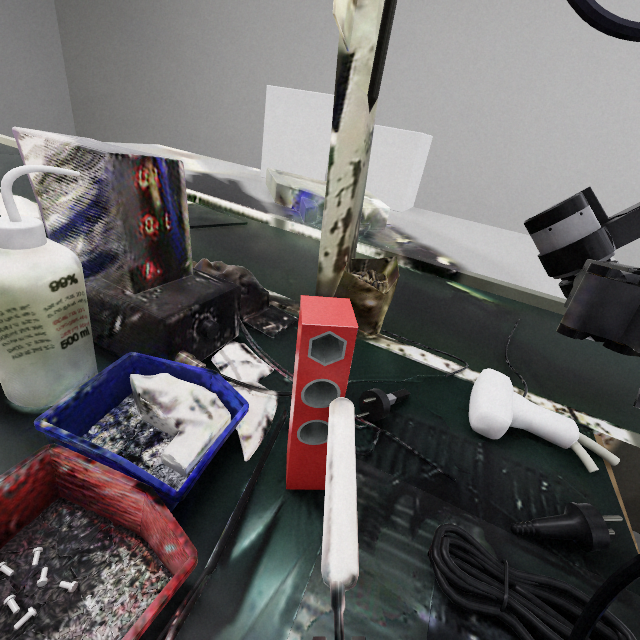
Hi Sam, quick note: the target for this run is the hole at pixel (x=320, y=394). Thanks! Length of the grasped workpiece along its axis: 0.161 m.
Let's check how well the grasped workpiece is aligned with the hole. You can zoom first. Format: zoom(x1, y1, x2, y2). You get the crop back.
zoom(270, 370, 400, 500)
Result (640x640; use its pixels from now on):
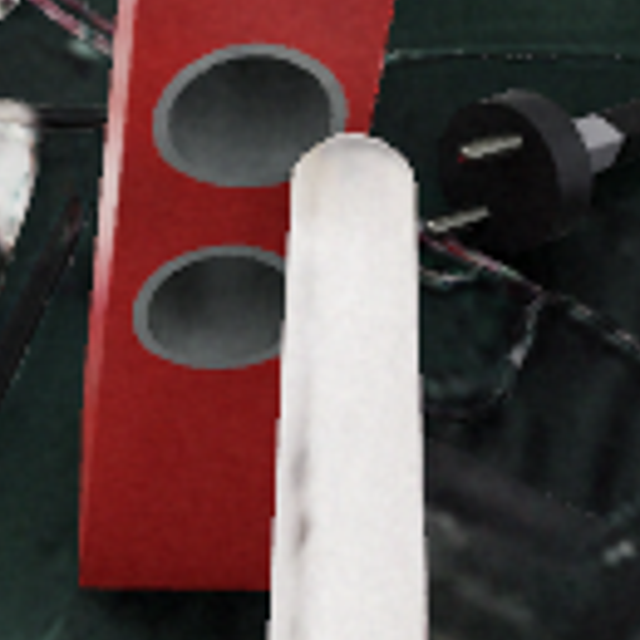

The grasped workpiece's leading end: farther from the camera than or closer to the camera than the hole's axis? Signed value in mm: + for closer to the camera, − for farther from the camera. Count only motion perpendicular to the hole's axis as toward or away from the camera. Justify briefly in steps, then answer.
Leading end at (352, 167), hole at (249, 119)
Gap along the axis ≈ 0.6 mm
Pushed straight in, it lands at (351, 164)
Its miss has a component of 58.0 px farther from the camera
Scale that way ≈ 5.4 px/mm
Offset = 58.0 / 5.4 = 10.7 mm
=> -10.7

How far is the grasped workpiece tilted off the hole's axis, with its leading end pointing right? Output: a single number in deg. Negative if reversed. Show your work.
Leading end at (352, 167)
50 mm back along its center line: (352, 483)
If it were straight, that would be at (404, 477)
The difference has a component of 52.5 px left
At about 8.72 px/mm, that's 52.5 / 8.72 = 6.0 mm
Its back end leans asin(6.0 / 50) = 7° that way, so its leading end points right
=> 7
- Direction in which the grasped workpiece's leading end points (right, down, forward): [0.05, -0.52, 0.85]
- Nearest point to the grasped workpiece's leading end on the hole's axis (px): (249, 122)
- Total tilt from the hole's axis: 7°
